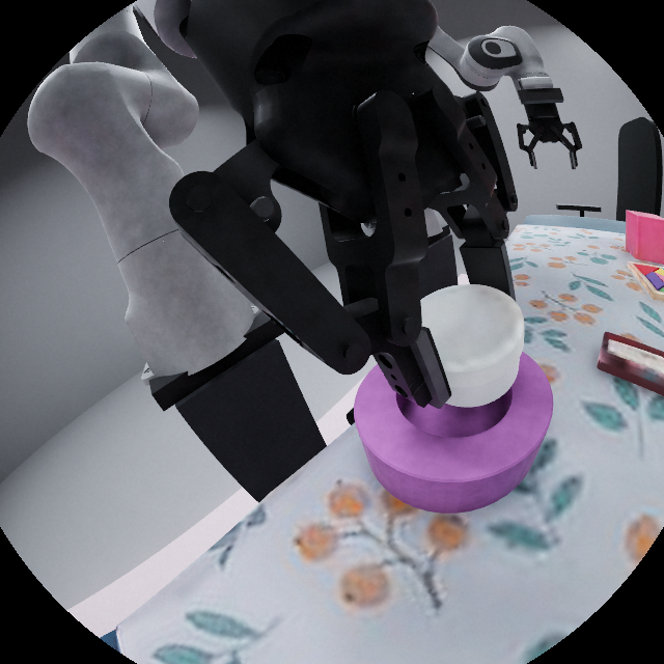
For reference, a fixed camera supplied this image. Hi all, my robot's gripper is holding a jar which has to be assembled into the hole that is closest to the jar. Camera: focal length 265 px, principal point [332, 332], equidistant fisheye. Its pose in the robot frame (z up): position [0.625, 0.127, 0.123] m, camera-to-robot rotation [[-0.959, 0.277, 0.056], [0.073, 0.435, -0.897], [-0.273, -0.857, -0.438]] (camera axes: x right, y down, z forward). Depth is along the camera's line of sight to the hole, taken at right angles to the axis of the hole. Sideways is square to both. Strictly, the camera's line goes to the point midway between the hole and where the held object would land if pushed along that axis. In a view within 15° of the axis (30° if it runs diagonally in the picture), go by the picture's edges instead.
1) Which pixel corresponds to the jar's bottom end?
[468, 364]
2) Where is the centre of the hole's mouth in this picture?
[453, 388]
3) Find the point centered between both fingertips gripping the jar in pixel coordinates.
[466, 343]
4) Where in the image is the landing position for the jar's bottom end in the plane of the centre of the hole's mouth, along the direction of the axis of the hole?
[468, 375]
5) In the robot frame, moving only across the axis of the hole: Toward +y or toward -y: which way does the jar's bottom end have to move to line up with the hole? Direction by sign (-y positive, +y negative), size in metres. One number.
-0.0053
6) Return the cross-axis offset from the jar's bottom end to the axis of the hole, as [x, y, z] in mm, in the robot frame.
[11.1, 5.3, 0.0]
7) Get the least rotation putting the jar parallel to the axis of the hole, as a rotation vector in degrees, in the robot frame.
[6, -11, 0]
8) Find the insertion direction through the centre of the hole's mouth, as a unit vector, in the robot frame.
[0.00, 0.00, -1.00]
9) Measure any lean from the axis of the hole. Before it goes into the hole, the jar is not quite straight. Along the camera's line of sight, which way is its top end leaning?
Toward the camera
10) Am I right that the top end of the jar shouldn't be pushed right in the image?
No
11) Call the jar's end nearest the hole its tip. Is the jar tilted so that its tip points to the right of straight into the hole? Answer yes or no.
yes
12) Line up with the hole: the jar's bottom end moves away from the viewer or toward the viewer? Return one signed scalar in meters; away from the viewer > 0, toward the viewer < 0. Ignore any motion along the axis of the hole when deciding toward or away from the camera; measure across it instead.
-0.0098
